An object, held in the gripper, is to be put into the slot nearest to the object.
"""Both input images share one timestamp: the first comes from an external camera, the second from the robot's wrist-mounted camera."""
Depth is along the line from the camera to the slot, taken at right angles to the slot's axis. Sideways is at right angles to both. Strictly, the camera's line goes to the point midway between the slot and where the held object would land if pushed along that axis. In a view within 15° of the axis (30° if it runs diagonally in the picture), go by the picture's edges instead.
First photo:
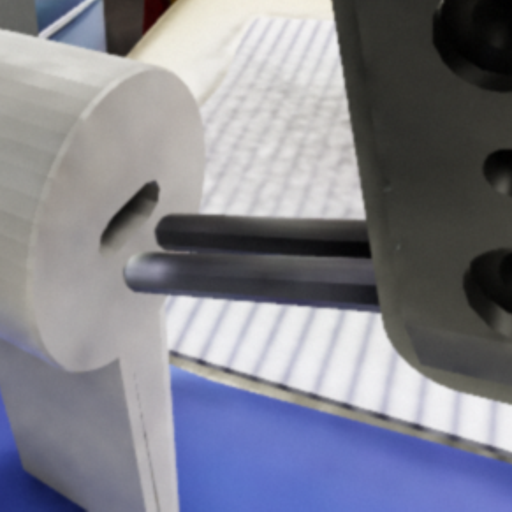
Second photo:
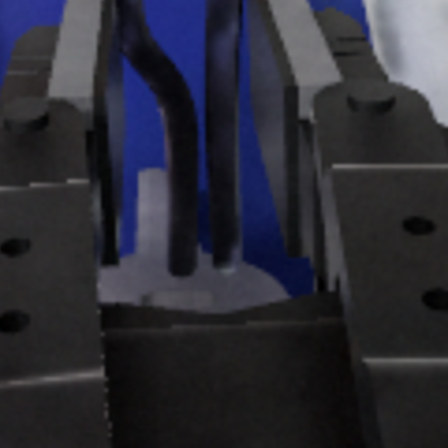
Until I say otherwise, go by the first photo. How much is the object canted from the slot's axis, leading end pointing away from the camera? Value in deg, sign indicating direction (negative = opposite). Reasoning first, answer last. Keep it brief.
If it were straight, the object would be seen about 63° from end-on
It's seen about 52° from end-on
Its back end leans 63 - 52 = 11° nearer to the camera, so its leading end points further from the camera
Answer: 11
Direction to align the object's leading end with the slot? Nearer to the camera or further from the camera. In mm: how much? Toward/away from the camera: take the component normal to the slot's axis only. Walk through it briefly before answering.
The first photo: leading end at (143,250), slot at (130,218)
The second photo: leading end at (204,272), slot at (177,299)
Let g be the gap along the axis, d the offset away from the first photo's camera, and s the offset downward in the first photo
s ≈ 2.9 mm
In the first photo it looks 2.5 mm out along the axis: 0.88 g + 0.48 d - 0.01 s = 2.5
In the second photo it looks 4.3 mm across the axis (right is positive): -0.75 d + 0.66 s = 4.3
Solving: g = 4.6 mm, d = -3.2 mm
Answer: 3.2 mm further
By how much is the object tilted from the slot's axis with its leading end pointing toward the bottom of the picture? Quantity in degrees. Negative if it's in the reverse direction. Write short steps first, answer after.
Leading end at (143,250)
20 mm back along its center line: (307,261)
If it were straight, that would be at (314,317)
The difference has a component of 49.4 px toward the top of the picture
At about 10.5 px/mm, that's 49.4 / 10.5 = 4.7 mm
Its back end leans asin(4.7 / 20) = 14° that way, so its leading end points toward the bottom of the picture
Answer: 14
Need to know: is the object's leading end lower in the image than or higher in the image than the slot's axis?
lower
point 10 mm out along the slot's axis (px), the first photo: (204,245)
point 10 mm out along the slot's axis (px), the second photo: (177,241)
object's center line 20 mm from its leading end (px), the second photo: (204,174)
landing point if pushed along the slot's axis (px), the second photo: (204,299)
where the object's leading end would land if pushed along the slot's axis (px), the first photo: (110,237)
